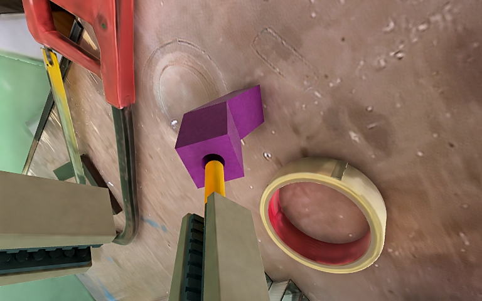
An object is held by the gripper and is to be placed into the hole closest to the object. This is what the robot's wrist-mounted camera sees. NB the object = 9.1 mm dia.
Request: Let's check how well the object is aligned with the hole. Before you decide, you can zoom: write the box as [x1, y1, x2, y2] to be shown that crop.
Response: [170, 120, 270, 220]
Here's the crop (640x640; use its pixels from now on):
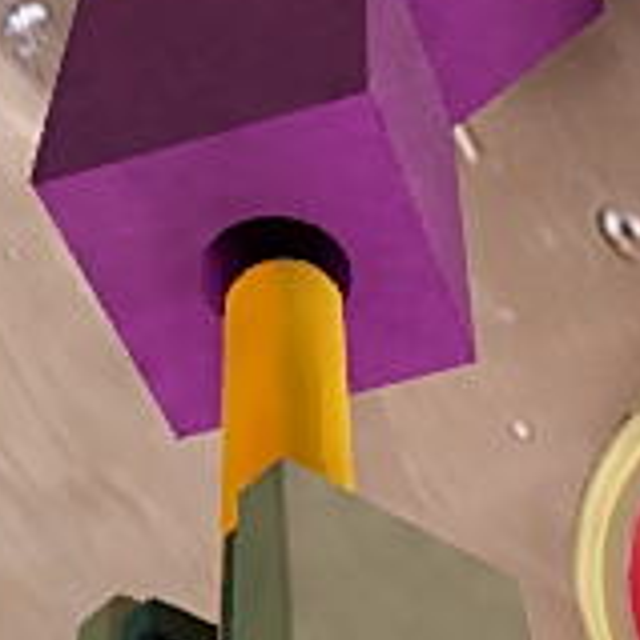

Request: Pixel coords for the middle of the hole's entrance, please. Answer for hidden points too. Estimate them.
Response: (275, 277)

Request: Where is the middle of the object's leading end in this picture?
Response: (283, 283)

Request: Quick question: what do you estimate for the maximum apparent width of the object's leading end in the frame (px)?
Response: 100 px

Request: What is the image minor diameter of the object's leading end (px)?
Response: 72 px

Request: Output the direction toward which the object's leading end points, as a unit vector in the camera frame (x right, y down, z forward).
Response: [-0.10, -0.64, 0.77]

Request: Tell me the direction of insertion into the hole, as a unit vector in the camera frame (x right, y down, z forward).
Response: [-0.06, -0.59, 0.81]

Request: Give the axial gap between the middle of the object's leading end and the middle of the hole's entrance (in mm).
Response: 4.9 mm

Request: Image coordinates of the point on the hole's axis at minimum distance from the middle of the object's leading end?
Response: (273, 315)

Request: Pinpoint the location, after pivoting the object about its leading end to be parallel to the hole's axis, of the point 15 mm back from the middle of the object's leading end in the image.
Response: (277, 414)

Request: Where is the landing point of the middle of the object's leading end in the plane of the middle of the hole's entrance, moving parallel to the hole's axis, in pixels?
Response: (285, 245)

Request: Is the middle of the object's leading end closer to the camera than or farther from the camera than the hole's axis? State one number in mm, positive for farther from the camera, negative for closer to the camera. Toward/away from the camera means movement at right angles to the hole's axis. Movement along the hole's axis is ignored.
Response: -3.4

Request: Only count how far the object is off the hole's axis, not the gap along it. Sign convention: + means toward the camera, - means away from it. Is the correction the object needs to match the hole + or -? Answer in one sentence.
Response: The correction is -.

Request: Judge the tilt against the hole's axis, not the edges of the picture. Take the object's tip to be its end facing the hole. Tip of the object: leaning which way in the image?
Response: Left

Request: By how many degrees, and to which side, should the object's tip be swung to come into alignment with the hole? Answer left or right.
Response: 3 degrees, right

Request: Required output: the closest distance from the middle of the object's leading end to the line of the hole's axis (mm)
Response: 3.5 mm
